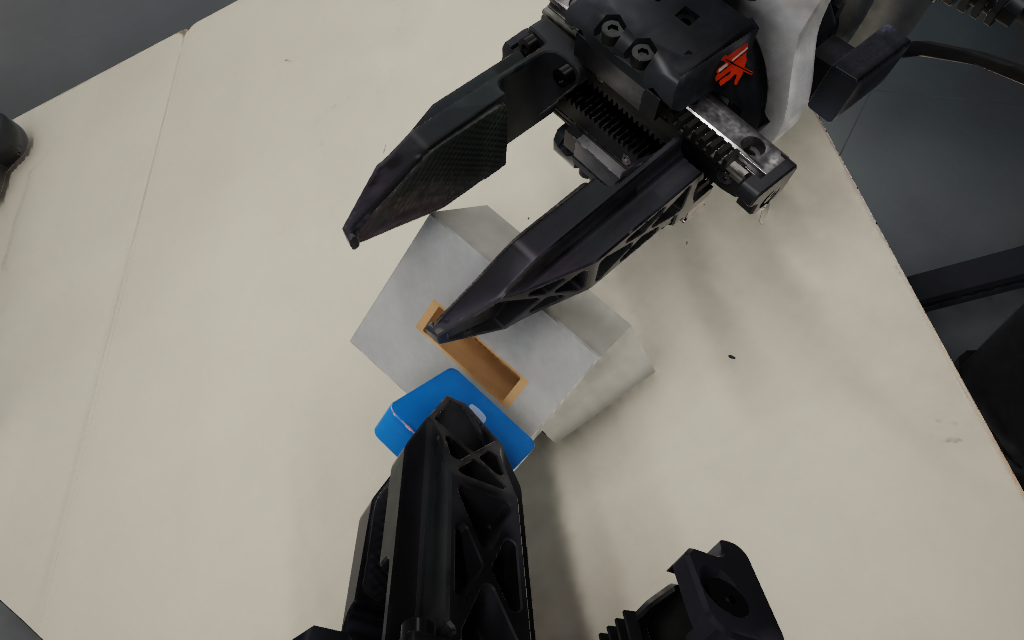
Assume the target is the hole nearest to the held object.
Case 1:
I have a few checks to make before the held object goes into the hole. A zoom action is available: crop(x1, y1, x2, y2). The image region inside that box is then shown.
crop(360, 220, 680, 540)
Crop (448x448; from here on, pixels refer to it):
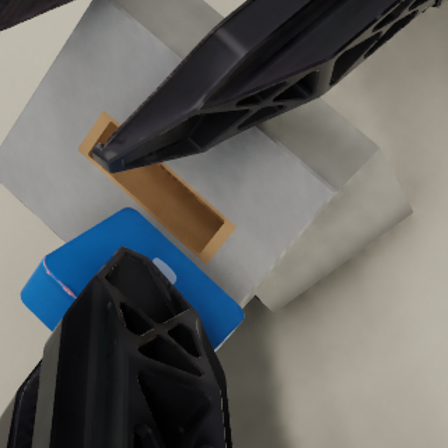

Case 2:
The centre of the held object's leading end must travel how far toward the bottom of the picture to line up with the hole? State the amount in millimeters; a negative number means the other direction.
-12.8

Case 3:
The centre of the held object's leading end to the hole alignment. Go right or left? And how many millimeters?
left, 11.2 mm

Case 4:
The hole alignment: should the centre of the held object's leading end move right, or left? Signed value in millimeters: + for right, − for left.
-11.2
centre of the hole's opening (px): (154, 187)
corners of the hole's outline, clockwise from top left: (110, 120), (225, 221), (199, 254), (87, 154)
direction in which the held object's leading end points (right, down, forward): [0.42, -0.24, 0.87]

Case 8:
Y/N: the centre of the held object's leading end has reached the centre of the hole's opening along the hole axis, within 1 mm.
no
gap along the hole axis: 14.0 mm
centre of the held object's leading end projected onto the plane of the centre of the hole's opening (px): (203, 250)
